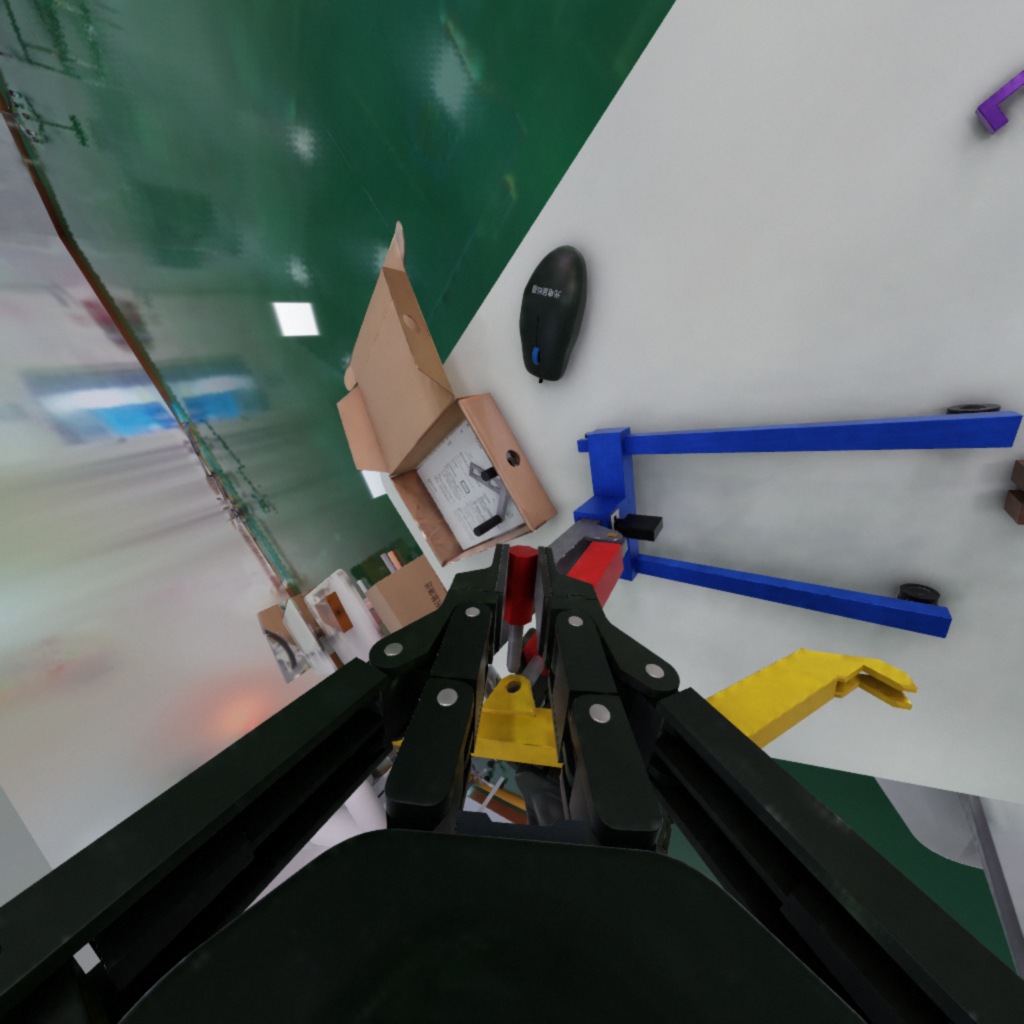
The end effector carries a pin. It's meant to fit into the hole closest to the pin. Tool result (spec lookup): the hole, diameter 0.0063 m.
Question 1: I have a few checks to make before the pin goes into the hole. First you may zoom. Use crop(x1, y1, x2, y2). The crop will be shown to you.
crop(460, 610, 570, 720)
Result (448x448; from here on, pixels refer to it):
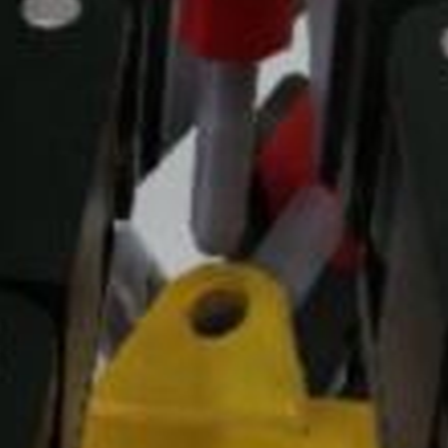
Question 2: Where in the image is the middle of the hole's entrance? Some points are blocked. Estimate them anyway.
(215, 309)
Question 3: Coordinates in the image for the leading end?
(215, 243)
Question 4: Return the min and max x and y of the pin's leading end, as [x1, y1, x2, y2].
[190, 225, 240, 261]
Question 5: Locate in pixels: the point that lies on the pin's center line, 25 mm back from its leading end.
(232, 39)
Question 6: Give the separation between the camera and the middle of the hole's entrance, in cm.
17.2 cm
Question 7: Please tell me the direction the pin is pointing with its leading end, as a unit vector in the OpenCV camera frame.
[-0.07, 0.96, 0.26]
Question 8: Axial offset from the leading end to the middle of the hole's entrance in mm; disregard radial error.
12 mm
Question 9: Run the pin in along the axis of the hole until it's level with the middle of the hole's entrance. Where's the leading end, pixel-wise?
(234, 322)
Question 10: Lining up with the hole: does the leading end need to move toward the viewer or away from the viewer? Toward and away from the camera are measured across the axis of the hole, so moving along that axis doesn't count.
away
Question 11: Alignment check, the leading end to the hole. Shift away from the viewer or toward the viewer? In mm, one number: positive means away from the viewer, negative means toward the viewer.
+2
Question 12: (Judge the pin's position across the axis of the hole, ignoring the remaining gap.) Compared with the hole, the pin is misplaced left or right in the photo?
Right
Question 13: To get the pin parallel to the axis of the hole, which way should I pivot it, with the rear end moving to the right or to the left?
left
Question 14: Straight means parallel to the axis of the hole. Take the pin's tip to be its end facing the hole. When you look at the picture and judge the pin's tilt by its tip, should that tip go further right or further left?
The tip should go further right.
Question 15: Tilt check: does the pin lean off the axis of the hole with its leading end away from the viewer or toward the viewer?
toward
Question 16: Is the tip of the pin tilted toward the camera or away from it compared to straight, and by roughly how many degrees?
Toward the camera, 2.5°
